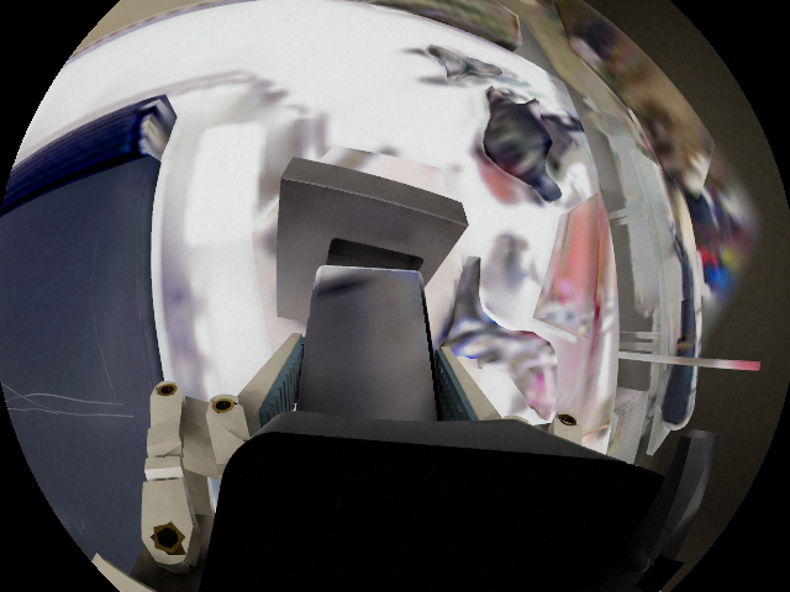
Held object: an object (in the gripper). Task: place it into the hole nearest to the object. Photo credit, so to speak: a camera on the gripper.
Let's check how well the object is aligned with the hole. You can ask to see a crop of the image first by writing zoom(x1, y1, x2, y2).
zoom(200, 190, 480, 470)
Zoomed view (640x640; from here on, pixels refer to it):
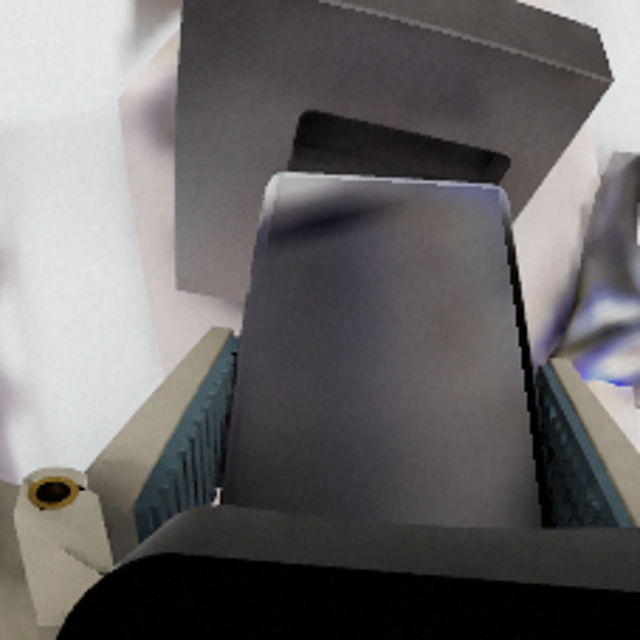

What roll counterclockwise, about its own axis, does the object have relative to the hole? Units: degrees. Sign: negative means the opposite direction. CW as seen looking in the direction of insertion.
12

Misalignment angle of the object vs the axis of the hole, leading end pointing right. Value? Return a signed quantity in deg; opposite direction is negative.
-1

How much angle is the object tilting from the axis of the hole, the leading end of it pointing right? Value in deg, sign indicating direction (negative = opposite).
-1

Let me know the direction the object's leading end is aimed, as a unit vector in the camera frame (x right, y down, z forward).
[-0.05, -0.76, 0.64]

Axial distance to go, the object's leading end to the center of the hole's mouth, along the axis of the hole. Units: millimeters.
17.6 mm

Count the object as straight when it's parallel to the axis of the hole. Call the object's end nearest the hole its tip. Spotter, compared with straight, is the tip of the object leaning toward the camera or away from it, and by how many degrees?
Away from the camera, 5°

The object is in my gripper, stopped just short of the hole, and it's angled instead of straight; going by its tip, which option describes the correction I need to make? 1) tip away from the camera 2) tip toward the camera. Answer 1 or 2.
2

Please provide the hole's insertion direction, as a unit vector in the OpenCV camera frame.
[-0.02, -0.81, 0.58]

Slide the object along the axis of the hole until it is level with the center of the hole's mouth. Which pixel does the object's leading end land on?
(388, 155)

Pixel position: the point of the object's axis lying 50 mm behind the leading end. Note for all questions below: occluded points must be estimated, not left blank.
(383, 404)

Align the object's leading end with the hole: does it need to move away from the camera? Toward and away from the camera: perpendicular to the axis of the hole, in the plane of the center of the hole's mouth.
yes

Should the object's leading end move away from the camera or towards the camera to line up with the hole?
away

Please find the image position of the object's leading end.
(385, 209)

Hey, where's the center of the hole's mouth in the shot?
(398, 165)
